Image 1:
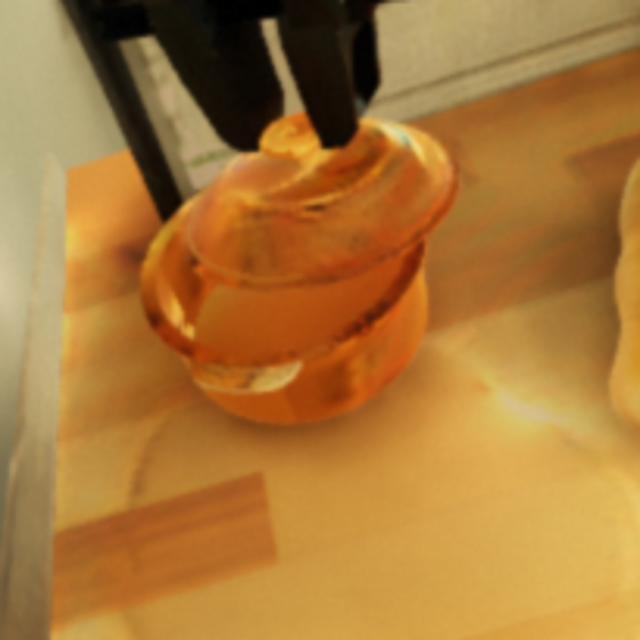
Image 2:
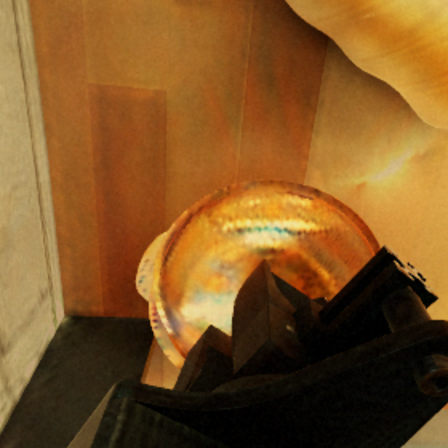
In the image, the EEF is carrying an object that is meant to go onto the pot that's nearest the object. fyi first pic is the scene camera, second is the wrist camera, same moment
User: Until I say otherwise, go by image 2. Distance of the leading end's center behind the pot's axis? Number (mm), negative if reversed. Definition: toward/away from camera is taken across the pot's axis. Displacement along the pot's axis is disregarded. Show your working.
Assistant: Image 2: leading end at (267, 294), pot at (260, 311)
Image 1: leading end at (317, 199), pot at (278, 248)
Let g be the gap along the axis, d the offset away from image 2's camera, and s the offset to the right in image 2
s ≈ 4.1 mm
In image 2 it looks -5.4 mm out along the axis: 0.55 g + 0.84 d - 0.02 s = -5.4
In image 1 it looks 9.7 mm out along the axis: 0.74 g - 0.16 d - 0.65 s = 9.7
Solving: g = 13.4 mm, d = -15.1 mm
Answer: -15.1

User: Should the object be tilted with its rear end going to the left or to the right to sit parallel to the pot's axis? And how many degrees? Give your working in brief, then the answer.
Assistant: Leading end at (267, 294)
10 mm back along its center line: (267, 309)
If it were straight, that would be at (271, 309)
The difference has a component of 4.2 px to the left
At about 2.92 px/mm, that's 4.2 / 2.92 = 1.4 mm
Its rear end leans asin(1.4 / 10) = 8° that way, so its leading end points to the right
Answer: 8° right

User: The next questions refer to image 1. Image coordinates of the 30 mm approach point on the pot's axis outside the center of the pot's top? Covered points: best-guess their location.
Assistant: (251, 175)

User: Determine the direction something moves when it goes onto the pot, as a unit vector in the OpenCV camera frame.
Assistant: [0.27, 0.72, 0.64]

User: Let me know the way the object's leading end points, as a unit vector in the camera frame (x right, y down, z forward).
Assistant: [0.30, 0.81, 0.51]

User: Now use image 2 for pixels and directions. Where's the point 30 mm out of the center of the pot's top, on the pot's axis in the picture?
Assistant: (270, 357)

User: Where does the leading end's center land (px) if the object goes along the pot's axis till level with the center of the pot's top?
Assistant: (263, 277)

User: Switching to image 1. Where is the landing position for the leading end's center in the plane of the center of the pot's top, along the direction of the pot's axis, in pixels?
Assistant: (327, 231)

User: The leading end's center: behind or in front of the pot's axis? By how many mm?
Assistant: 0.3 mm behind
